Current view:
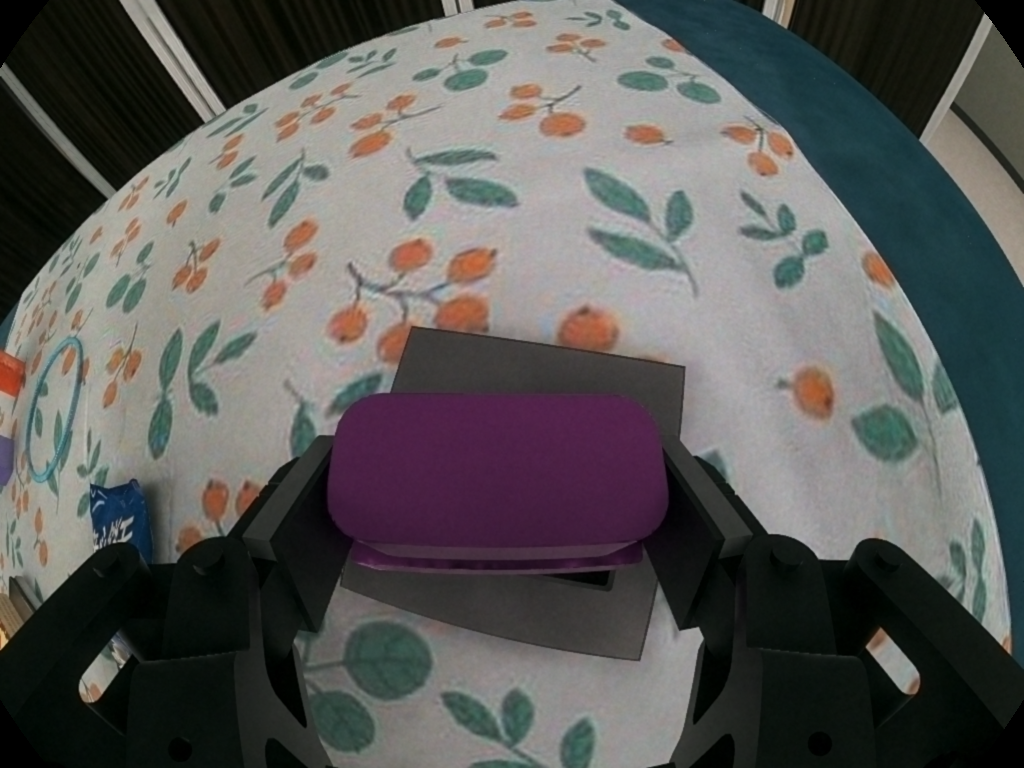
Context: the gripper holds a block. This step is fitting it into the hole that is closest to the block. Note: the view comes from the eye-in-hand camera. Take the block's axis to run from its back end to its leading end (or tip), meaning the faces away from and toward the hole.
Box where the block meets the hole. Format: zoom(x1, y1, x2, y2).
zoom(300, 180, 770, 650)
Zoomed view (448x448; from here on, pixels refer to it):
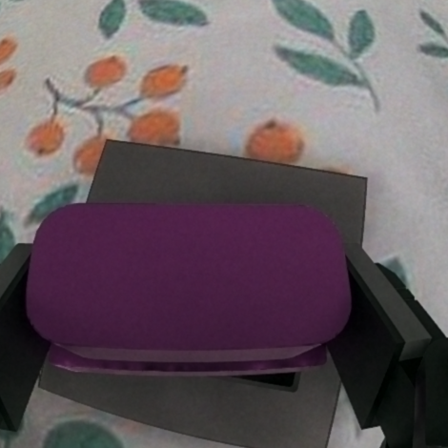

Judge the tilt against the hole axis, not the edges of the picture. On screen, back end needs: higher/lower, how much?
Lower, 9°

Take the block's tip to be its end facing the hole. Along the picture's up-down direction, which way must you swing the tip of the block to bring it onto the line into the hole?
Upward

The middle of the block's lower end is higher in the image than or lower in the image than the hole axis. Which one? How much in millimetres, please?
lower, 1.0 mm

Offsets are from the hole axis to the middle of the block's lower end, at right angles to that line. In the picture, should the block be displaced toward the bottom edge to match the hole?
No

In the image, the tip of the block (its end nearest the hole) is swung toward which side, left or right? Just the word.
left

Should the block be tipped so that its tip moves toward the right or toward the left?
Its tip should move toward the right.

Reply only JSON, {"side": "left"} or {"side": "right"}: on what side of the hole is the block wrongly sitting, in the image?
{"side": "left"}

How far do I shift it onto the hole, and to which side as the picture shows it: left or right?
2.0 mm to the right

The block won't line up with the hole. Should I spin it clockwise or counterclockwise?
Spin it 13° clockwise.

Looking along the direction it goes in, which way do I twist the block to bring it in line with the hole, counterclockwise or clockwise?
Twist it 13° clockwise.

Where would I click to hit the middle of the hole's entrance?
x=199, y=316

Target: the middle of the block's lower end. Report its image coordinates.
x=187, y=318

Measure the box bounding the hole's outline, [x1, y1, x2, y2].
[85, 241, 317, 393]

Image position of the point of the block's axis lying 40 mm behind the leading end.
x=188, y=274

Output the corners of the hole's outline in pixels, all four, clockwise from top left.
x=112, y=241, x=317, y=280, x=296, y=393, x=85, y=344

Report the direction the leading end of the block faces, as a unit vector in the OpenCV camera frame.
[-0.04, 0.49, 0.87]

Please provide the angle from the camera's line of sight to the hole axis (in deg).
8°

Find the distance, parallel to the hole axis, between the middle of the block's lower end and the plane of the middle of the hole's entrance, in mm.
Unclear when looking along the axis: roughly 5 to 18 mm. A look from the side would settle it.

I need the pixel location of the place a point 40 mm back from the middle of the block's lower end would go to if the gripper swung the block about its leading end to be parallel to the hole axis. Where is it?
x=152, y=307

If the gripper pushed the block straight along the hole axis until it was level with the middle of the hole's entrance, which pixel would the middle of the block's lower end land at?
x=192, y=319
